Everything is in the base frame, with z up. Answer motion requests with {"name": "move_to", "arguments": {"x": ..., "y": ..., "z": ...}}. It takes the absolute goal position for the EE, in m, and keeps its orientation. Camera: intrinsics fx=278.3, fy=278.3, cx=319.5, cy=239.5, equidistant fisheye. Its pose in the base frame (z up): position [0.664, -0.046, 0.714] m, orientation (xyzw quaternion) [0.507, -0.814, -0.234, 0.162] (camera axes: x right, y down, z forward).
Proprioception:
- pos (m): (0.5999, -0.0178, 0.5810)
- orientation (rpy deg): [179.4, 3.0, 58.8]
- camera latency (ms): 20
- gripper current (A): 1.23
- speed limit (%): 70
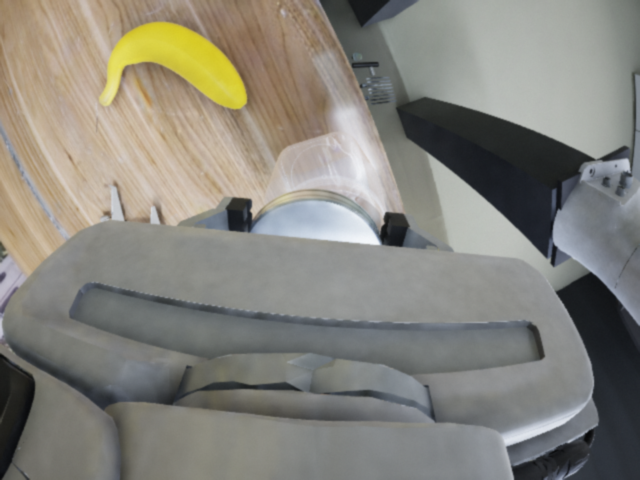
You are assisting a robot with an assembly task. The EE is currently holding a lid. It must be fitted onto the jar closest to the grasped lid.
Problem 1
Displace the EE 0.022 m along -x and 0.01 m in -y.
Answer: {"name": "move_to", "arguments": {"x": 0.5779, "y": -0.0278, "z": 0.5810}}

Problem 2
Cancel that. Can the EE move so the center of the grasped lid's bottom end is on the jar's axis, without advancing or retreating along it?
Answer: {"name": "move_to", "arguments": {"x": 0.5939, "y": -0.0285, "z": 0.5810}}
